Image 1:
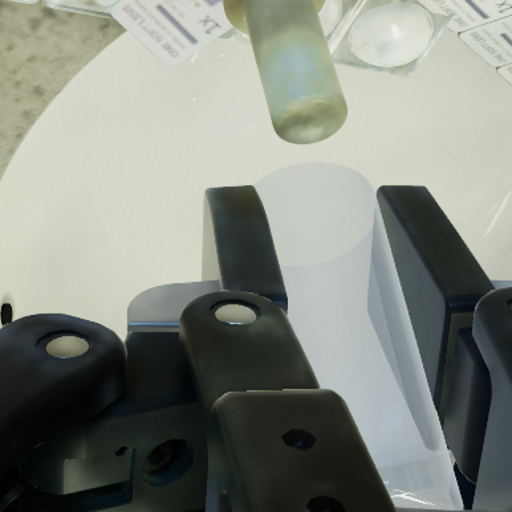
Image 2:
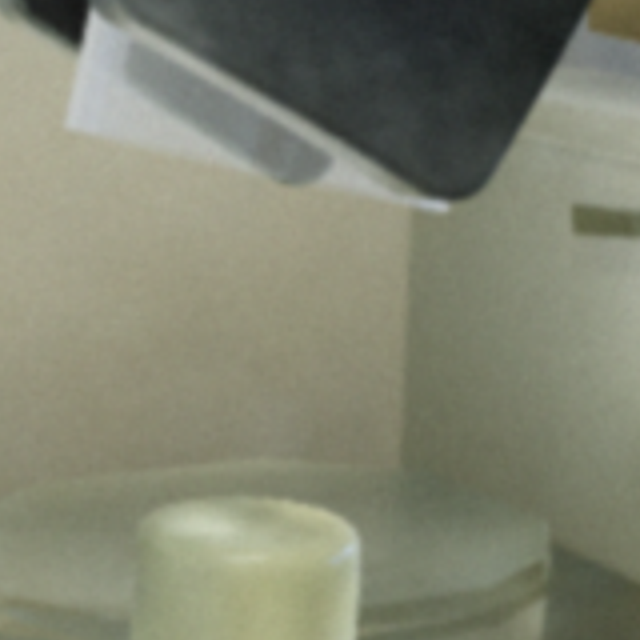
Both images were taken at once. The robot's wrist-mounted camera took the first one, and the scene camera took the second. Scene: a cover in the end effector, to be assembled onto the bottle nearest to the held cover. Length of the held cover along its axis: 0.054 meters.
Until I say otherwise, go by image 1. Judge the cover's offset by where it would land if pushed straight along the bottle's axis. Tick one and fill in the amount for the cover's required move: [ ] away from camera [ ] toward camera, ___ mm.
Away from camera, 2 mm
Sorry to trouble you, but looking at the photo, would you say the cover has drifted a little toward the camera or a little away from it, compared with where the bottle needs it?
toward
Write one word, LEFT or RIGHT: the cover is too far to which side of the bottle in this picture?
LEFT
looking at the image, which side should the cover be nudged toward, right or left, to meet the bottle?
right
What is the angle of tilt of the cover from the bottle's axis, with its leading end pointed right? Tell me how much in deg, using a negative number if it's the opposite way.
1
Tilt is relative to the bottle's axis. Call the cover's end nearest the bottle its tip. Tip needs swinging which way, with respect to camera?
Toward the camera.
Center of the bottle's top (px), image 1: [311, 123]
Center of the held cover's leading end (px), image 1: [306, 215]
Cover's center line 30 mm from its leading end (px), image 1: [341, 372]
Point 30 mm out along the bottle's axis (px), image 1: [355, 280]
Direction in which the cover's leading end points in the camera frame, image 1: [-0.05, -0.68, 0.73]
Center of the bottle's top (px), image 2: [248, 522]
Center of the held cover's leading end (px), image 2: [257, 170]
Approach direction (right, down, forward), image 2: [-0.08, 0.99, 0.15]
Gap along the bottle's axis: 18 mm
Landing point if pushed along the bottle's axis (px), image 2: [238, 497]
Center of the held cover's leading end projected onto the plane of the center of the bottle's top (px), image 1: [282, 123]
